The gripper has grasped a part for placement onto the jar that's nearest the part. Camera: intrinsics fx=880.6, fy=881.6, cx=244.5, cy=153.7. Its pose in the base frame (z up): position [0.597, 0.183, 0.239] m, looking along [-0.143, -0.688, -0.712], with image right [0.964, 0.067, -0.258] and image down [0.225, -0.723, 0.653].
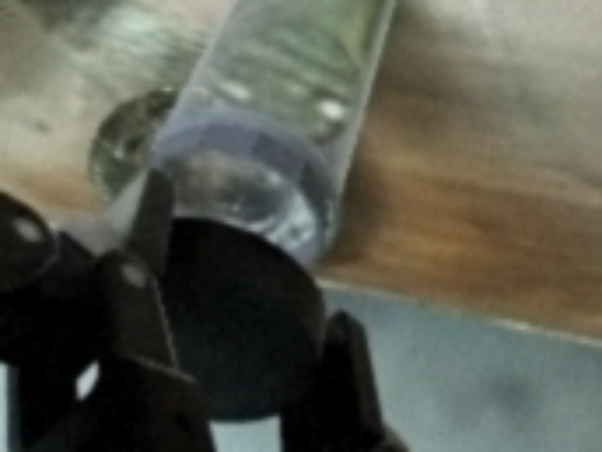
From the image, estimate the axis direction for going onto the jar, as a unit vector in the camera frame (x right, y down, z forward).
[0.26, -0.65, 0.71]

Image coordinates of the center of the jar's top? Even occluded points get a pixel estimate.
[228, 220]

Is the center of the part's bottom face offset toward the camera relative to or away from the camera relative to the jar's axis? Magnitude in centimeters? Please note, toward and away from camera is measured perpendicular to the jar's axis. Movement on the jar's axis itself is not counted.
Away, 0.36 cm

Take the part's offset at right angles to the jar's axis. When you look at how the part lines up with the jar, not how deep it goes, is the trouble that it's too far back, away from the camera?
Yes

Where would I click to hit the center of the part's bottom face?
[210, 303]

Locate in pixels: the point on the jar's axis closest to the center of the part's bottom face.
[201, 289]

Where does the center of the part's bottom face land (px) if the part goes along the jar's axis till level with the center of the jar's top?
[235, 234]

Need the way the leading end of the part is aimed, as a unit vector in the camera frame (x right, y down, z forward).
[0.21, -0.62, 0.75]

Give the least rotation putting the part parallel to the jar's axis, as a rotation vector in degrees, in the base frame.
[3, -2, 0]

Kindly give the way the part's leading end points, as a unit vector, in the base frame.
[-0.04, -0.06, -1.00]

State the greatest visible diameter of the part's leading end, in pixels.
236 px

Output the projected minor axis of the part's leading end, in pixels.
151 px

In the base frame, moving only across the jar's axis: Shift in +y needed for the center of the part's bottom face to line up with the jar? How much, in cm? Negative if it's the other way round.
+0.40

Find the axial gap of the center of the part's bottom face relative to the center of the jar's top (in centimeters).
2.06 cm

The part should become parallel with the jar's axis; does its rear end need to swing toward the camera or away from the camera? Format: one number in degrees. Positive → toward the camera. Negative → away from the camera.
-3.6

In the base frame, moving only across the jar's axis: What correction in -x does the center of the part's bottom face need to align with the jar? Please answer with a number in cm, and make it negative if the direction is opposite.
+0.20

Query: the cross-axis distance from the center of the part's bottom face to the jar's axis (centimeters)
0.45 cm
